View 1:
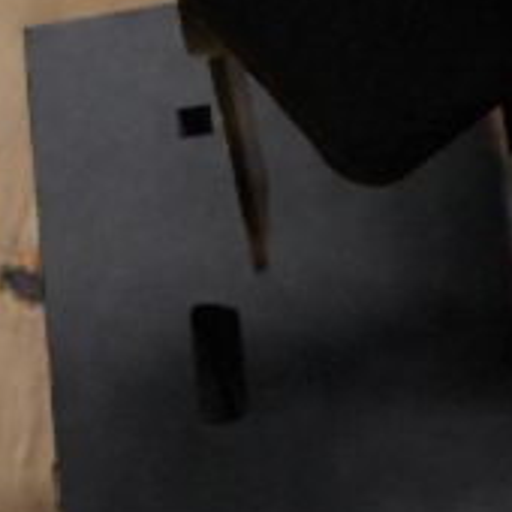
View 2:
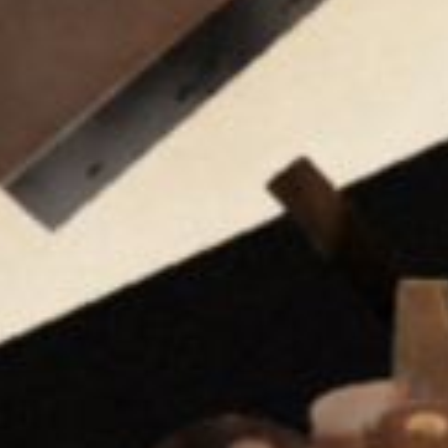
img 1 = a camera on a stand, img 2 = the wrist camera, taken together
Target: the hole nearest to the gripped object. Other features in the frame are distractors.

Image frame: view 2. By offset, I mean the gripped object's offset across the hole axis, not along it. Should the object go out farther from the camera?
Yes
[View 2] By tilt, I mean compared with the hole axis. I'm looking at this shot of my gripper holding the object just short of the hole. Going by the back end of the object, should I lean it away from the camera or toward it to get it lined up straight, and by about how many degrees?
Away from the camera, 4°
